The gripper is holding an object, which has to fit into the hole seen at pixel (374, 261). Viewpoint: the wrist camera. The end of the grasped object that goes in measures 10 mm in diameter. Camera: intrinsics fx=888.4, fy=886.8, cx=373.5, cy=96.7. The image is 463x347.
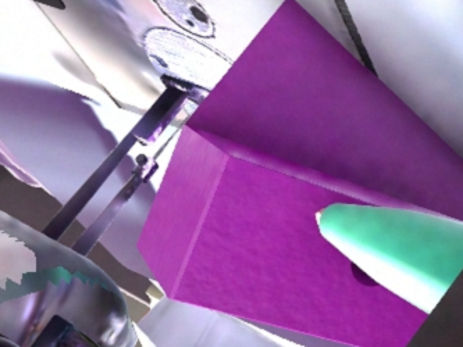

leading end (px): (317, 214)
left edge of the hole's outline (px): (350, 265)
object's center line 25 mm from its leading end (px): (371, 237)
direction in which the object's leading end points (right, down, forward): [-0.47, -0.06, 0.88]
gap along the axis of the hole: 2.3 mm
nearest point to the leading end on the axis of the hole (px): (378, 265)
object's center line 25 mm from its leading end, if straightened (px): (364, 247)
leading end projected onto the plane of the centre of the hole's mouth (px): (314, 211)

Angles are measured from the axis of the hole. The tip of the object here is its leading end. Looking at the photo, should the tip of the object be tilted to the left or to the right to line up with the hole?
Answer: To the right.

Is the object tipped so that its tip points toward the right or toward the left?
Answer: Its tip points toward the left.

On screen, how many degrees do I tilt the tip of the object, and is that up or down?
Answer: 4.0°, up

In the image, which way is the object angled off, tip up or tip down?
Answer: Tip down

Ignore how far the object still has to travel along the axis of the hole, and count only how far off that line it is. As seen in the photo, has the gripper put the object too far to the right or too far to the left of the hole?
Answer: It has put it too far to the left.

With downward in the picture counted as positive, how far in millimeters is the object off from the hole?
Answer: -13.4 mm

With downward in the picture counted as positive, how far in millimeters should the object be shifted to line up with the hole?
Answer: +13.4 mm
